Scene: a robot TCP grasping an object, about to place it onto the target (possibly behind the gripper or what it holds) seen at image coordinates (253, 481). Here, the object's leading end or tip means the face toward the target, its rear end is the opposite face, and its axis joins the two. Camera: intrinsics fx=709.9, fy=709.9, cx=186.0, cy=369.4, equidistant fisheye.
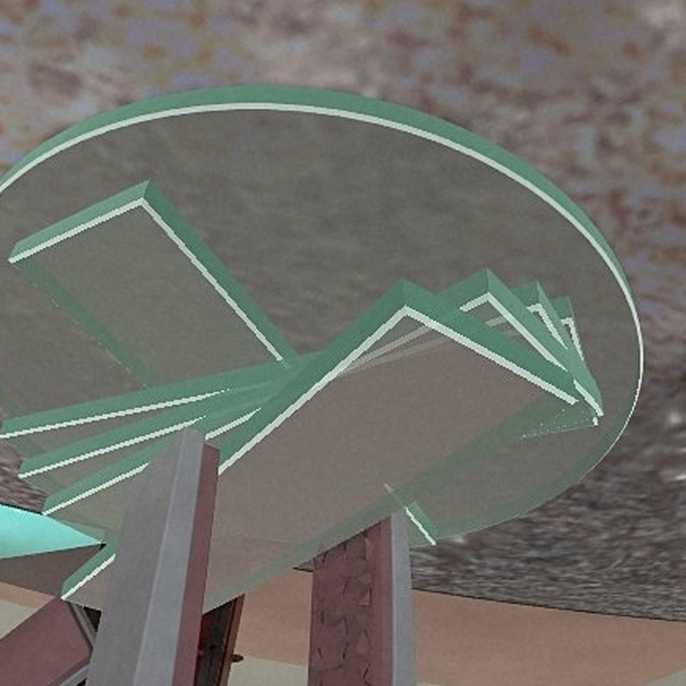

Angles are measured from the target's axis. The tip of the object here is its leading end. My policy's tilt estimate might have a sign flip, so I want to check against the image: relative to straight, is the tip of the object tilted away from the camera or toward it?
The tip is tilted away from the camera.

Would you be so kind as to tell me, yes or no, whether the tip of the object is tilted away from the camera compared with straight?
Yes

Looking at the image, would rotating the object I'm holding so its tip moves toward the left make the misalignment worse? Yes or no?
Yes

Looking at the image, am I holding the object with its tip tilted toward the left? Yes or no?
Yes

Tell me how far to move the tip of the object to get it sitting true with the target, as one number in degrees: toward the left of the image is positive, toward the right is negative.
-5°

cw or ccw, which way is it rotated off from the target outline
ccw

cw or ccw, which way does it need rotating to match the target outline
cw
